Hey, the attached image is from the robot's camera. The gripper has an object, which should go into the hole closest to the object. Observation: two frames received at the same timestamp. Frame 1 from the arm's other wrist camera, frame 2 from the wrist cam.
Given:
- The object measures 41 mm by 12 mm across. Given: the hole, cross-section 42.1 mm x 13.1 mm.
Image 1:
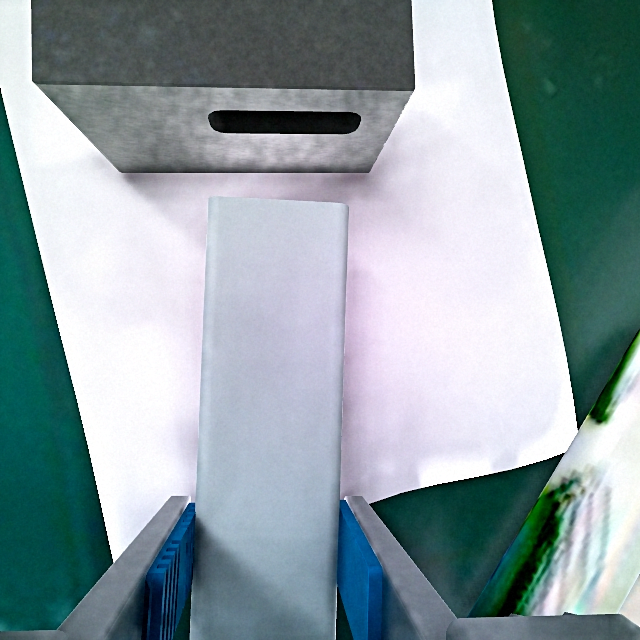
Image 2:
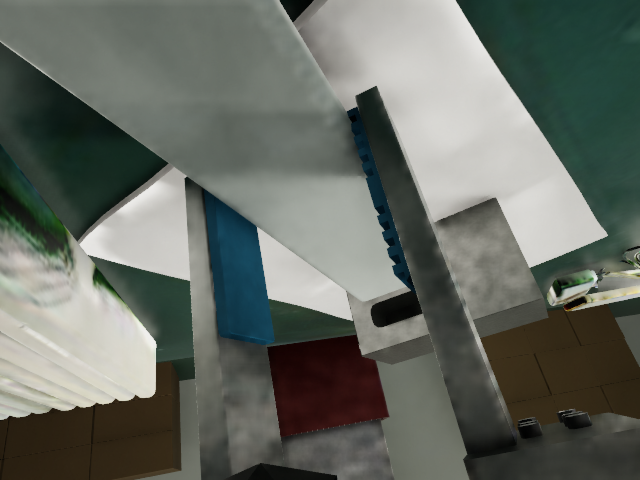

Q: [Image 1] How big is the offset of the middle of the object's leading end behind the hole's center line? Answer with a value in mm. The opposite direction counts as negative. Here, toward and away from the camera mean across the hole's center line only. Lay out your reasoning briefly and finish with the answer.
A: Image 1: leading end at [279, 205], hole at [285, 123]
Image 2: leading end at [394, 277], hole at [409, 304]
Let g be the gap along the axis, d the offset away from image 1's camera, and s the offset to the right in image 1
s ≈ -2.6 mm
In image 1 it looks 22.3 mm out along the axis: 0.89 g + 0.45 d = 22.3
In image 2 it looks -6.8 mm across the axis (down is positive): -0.6 d + 0.8 s = -6.8
Solving: g = 21.1 mm, d = 7.9 mm
Final answer: +7.9

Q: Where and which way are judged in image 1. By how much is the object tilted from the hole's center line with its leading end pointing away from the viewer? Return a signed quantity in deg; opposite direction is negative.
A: -1

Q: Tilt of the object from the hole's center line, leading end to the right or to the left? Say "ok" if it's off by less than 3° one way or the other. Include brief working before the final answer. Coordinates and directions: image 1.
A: Leading end at [279, 205]
50 mm back along its center line: [273, 375]
If it were straight, that would be at [284, 375]
The difference has a component of 11.6 px to the left
At about 3.44 px/mm, that's 11.6 / 3.44 = 3.4 mm
Its tail end leans asin(3.4 / 50) = 4° that way, so its leading end points to the right
Final answer: Right

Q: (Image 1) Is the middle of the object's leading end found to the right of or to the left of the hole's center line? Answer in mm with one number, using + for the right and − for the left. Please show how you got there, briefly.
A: Leading end at [279, 205], hole at [285, 123]
Gap along the axis ≈ 21.0 mm
Pushed straight in, it lands at [277, 136]
Its miss has a component of 8.9 px to the left
Scale that way ≈ 3.47 px/mm
Offset = 8.9 / 3.47 = 2.6 mm
Final answer: -2.6

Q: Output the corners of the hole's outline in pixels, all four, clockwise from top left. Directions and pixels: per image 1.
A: [205, 109], [364, 112], [355, 134], [212, 133]

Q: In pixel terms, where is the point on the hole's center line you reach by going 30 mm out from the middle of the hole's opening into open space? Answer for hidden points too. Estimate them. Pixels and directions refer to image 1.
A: [289, 229]

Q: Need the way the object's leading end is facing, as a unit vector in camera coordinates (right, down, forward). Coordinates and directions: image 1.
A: [0.03, -1.00, 0.03]

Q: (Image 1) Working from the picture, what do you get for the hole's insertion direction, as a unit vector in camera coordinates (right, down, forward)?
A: [-0.04, -1.00, 0.04]

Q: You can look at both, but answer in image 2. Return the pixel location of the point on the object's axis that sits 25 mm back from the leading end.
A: [378, 260]

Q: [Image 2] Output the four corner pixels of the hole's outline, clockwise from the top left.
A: [368, 306], [444, 278], [453, 303], [374, 329]

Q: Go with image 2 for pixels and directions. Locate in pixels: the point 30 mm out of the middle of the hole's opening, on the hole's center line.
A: [388, 290]

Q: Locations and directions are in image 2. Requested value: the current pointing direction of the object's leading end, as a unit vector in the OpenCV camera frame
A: [0.43, 0.37, 0.82]

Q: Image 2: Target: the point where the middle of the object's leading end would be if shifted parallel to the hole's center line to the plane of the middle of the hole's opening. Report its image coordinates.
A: [408, 288]
